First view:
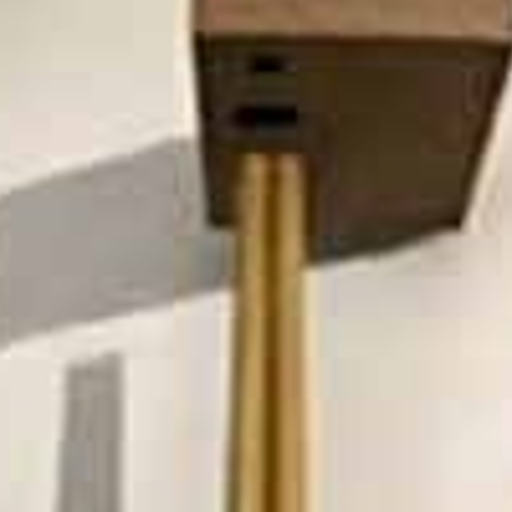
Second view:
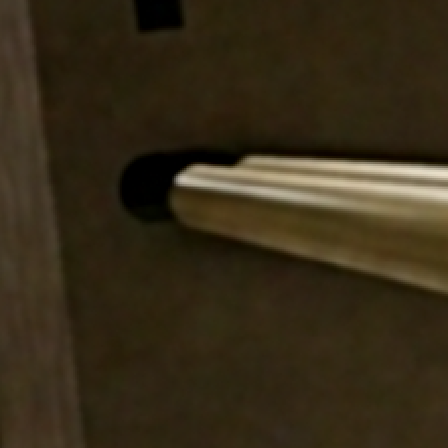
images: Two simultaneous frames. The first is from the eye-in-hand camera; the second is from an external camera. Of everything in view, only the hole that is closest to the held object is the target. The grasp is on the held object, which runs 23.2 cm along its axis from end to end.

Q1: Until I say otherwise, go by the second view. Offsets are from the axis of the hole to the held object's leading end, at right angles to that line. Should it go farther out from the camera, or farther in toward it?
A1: Farther in toward the camera, 0.8 mm.
